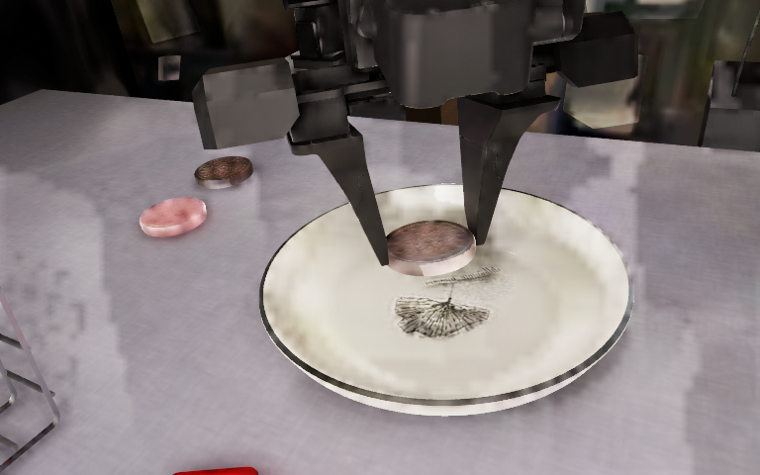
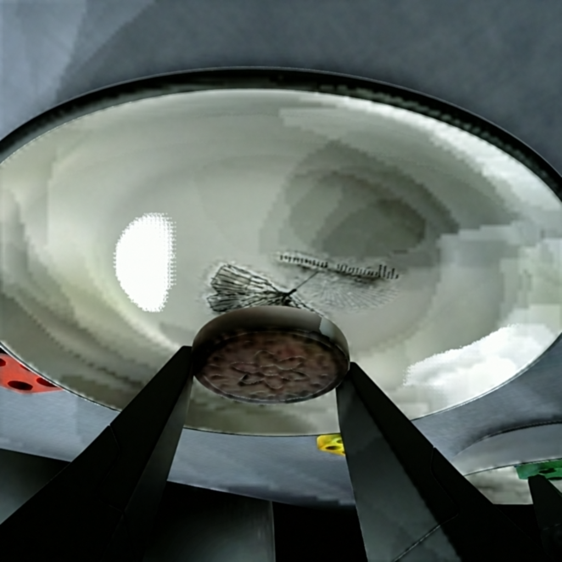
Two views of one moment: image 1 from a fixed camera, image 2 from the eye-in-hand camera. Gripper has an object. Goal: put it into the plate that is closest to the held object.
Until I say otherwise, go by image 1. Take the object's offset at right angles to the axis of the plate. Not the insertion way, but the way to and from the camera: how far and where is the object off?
8.4 mm too far from the camera
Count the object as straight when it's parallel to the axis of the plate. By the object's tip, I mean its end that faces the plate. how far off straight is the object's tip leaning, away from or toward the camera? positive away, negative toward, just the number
-4°
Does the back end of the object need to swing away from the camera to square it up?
No
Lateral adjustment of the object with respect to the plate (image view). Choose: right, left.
Right
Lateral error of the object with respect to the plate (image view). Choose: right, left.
Left
